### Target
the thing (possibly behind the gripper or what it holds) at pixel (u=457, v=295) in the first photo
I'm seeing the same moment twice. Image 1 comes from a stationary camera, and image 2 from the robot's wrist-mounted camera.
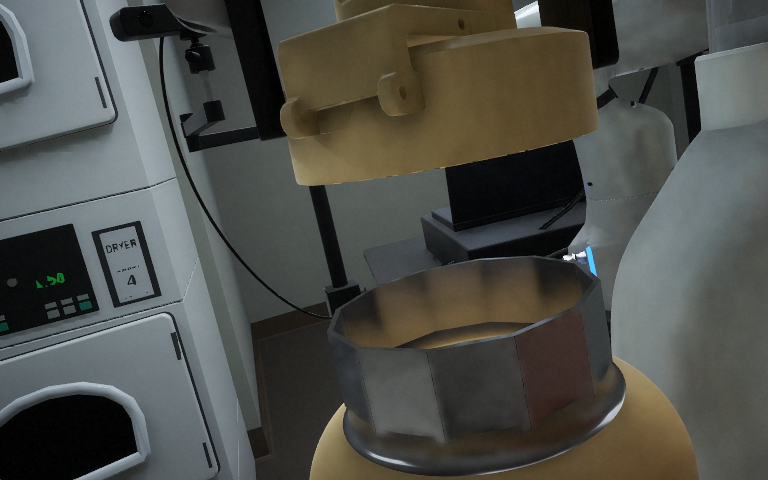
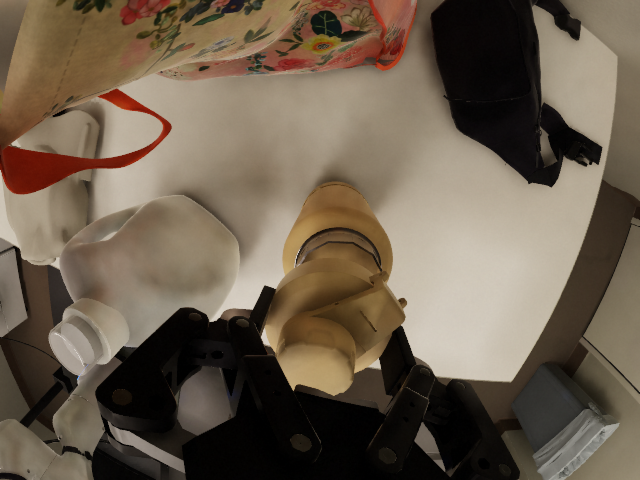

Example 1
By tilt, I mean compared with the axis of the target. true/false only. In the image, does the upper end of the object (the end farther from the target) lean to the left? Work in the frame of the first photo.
false
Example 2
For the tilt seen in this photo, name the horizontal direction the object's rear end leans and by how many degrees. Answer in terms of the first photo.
Right, 1.5°
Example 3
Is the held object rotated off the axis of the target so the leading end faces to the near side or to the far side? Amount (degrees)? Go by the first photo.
near side, 0.2 deg
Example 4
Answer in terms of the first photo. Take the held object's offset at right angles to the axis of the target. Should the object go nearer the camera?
Yes
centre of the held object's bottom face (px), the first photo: (443, 154)
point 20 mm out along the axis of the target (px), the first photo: (440, 213)
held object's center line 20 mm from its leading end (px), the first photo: (428, 67)
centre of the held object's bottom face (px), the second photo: (329, 312)
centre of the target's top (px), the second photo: (338, 284)
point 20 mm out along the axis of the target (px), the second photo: (339, 297)
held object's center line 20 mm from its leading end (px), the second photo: (328, 330)
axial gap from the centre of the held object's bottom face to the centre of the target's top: 32.4 mm
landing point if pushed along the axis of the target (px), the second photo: (330, 287)
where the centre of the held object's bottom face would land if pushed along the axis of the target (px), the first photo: (469, 286)
